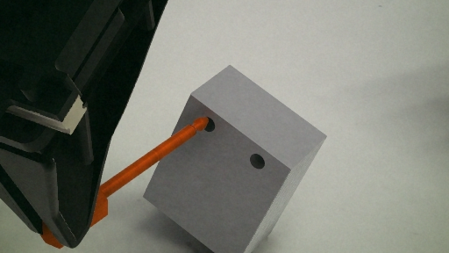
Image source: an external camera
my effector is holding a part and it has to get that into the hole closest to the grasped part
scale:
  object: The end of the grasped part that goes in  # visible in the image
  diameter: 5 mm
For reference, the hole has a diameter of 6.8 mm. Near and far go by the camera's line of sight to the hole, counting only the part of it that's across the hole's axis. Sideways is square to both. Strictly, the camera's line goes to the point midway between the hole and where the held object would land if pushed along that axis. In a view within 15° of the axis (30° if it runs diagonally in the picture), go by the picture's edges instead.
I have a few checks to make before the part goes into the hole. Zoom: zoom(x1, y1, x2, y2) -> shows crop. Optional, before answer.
zoom(140, 60, 240, 160)
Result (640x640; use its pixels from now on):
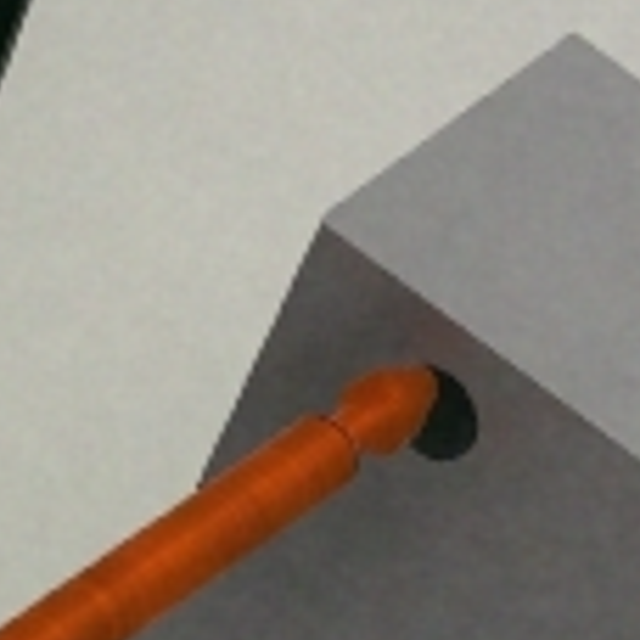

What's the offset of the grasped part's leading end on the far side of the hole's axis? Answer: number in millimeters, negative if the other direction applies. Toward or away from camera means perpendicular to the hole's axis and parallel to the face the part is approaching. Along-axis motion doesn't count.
-2.6

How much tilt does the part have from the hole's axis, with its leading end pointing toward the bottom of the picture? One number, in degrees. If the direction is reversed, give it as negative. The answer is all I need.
+2
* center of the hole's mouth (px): (431, 412)
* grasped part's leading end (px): (425, 380)
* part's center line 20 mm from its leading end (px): (246, 506)
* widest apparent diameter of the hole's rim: 108 px
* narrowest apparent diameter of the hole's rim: 80 px
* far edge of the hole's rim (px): (400, 436)
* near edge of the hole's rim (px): (464, 387)
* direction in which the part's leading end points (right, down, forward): [0.53, -0.39, 0.75]
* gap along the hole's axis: 1.6 mm
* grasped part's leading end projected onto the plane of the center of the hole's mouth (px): (438, 370)
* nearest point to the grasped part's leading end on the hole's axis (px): (418, 422)
